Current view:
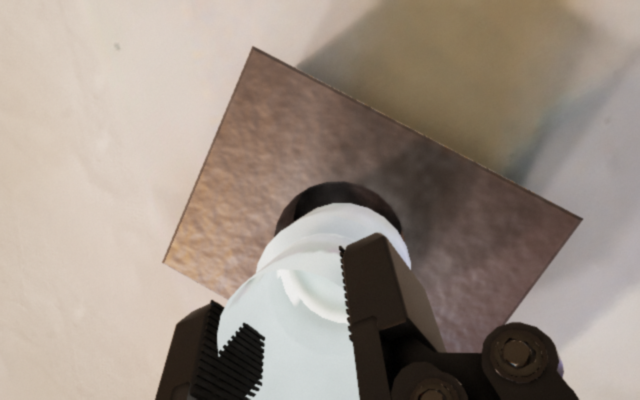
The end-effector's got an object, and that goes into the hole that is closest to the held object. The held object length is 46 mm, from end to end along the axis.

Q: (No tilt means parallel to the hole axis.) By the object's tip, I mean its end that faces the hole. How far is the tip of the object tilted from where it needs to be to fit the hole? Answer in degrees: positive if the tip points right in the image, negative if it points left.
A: +5°
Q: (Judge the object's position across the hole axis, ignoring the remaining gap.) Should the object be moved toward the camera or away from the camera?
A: toward the camera
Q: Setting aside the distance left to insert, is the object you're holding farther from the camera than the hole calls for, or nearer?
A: Farther
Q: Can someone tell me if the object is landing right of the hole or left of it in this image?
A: It's landing right of it.
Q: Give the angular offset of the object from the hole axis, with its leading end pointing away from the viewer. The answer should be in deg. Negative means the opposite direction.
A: 1
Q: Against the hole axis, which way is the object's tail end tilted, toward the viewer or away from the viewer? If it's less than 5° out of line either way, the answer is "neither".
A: neither
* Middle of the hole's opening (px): (337, 248)
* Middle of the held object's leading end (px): (344, 267)
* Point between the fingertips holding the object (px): (296, 288)
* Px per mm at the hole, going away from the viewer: 3.2
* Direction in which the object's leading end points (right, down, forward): [0.25, -0.17, 0.95]
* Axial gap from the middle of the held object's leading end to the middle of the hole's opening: 4.8 mm
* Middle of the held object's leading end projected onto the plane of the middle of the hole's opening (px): (345, 261)
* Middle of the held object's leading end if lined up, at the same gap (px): (335, 254)
